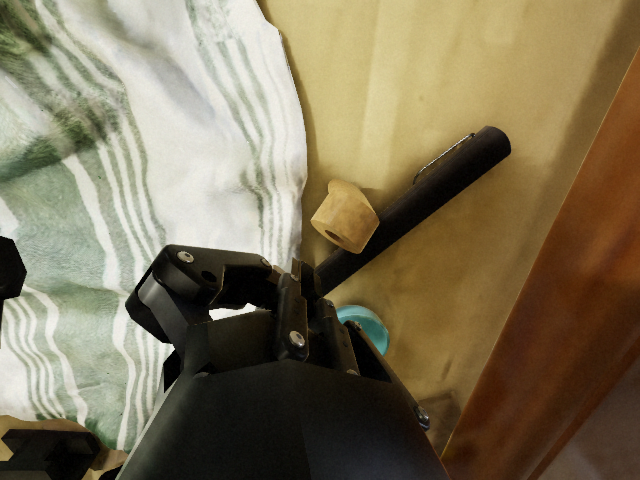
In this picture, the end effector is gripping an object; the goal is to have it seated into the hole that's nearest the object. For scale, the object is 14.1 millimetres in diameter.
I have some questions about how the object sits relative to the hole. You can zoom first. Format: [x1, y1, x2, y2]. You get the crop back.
[260, 190, 360, 290]
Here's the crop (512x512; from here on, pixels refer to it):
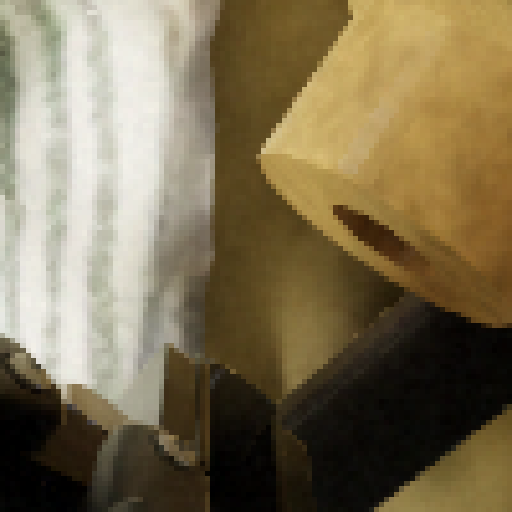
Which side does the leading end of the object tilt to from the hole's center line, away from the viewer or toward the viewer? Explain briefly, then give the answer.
If it were straight, the object would be seen about 86° from end-on
It's seen about 80° from end-on
Its rear end leans 86 - 80 = 6° toward the viewer, so its leading end points away from the viewer
So: Away
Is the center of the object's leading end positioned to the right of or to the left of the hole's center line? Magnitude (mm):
Left, 5.9 mm
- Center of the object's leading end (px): (240,380)
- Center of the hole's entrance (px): (383,241)
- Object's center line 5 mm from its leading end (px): (220,410)
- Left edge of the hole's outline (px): (331,206)
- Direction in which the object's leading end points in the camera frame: [0.54, -0.80, 0.27]
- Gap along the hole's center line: 28.3 mm
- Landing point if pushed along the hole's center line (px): (352,214)
